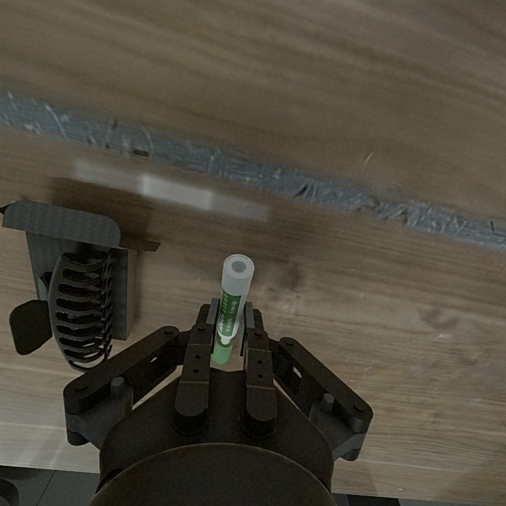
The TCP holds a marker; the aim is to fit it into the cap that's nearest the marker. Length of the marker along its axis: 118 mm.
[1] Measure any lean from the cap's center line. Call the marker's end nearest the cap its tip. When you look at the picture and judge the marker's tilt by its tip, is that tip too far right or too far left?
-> The tip is too far right.

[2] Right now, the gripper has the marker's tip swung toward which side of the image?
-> Right

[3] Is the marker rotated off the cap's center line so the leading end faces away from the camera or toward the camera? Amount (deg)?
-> Away, 21°

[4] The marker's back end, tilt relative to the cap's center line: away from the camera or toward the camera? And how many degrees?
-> Toward, 21°

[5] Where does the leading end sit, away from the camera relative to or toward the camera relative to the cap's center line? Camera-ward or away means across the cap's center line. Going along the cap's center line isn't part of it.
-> Toward

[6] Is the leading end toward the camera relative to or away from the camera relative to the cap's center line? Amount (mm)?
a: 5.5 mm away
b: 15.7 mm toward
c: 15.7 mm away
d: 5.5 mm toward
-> d

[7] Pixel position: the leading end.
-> [224, 343]

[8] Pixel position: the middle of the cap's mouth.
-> [225, 341]

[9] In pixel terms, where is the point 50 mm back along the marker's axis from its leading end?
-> [228, 318]

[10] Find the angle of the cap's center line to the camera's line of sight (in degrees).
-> 43°

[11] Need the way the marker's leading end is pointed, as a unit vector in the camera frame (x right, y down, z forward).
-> [-0.15, 0.64, 0.75]

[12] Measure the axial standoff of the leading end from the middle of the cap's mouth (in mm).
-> 2.3 mm

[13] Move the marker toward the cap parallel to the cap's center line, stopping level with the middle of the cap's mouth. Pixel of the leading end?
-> [223, 345]

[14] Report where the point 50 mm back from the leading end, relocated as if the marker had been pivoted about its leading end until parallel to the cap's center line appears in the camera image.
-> [236, 302]
